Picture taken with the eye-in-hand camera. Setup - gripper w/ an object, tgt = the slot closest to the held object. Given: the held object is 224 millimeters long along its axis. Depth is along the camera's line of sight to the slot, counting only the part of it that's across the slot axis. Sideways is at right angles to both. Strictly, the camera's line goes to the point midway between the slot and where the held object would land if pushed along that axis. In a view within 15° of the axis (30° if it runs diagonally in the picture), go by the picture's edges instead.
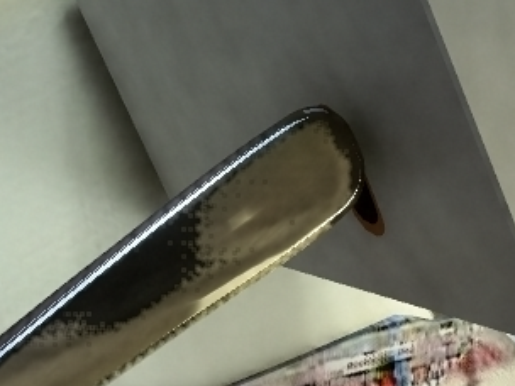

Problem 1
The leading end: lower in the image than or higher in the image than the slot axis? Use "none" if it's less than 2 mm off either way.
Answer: Higher

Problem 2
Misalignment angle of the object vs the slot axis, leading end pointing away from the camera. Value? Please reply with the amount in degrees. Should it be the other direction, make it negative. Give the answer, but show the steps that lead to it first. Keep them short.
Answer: If it were straight, the object would be seen about 58° from end-on
It's seen about 62° from end-on
Its tail end leans 62 - 58 = 4° farther from the camera, so its leading end points closer to the camera
=> -4

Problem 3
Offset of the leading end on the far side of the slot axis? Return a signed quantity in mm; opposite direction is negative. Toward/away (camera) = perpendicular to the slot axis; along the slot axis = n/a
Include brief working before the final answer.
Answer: Leading end at x=353, y=138, slot at x=348, y=171
Gap along the axis ≈ 1.1 mm
Pushed straight in, it lands at x=358, y=135
Its miss has a component of 28.9 px closer to the camera
Scale that way ≈ 3.14 px/mm
Offset = 28.9 / 3.14 = 9.2 mm
=> -9.2

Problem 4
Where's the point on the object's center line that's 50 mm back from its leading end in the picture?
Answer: x=85, y=336

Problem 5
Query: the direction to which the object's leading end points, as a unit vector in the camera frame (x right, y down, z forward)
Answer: [0.75, -0.45, 0.49]

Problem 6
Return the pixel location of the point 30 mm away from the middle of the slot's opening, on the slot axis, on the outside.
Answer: x=212, y=274

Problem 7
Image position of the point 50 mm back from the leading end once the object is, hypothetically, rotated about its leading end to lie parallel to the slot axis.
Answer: x=89, y=332
